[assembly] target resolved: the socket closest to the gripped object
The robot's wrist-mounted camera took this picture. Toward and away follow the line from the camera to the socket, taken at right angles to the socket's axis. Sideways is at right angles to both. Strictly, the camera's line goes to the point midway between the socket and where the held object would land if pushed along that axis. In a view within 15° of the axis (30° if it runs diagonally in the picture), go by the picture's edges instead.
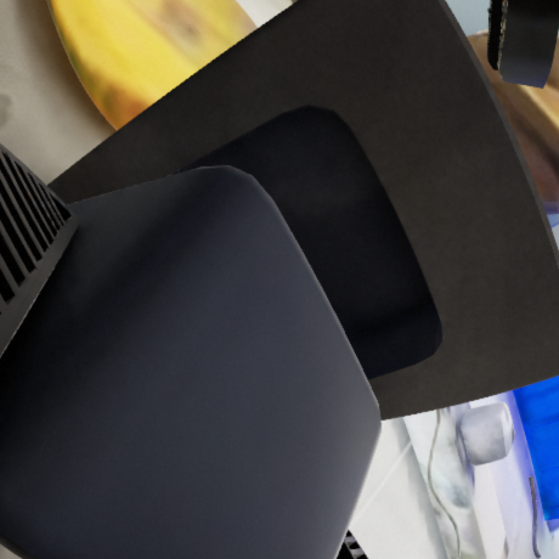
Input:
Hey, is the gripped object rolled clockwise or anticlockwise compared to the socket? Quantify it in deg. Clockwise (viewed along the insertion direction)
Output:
clockwise, 7 degrees
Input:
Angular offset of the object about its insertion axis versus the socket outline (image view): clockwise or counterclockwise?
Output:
clockwise
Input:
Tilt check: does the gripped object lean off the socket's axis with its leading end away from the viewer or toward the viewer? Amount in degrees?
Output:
toward, 14 degrees
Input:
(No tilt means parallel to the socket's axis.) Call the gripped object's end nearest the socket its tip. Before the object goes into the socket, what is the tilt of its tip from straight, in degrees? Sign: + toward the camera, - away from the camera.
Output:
+14°
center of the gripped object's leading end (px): (215,323)
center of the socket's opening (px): (283,281)
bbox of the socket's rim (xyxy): [132, 107, 441, 401]
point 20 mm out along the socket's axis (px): (245,337)
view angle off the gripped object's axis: 61 degrees
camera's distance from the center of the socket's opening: 10.3 cm
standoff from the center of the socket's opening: 21.6 mm
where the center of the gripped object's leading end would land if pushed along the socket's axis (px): (260,265)
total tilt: 14 degrees
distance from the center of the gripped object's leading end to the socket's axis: 6.0 mm
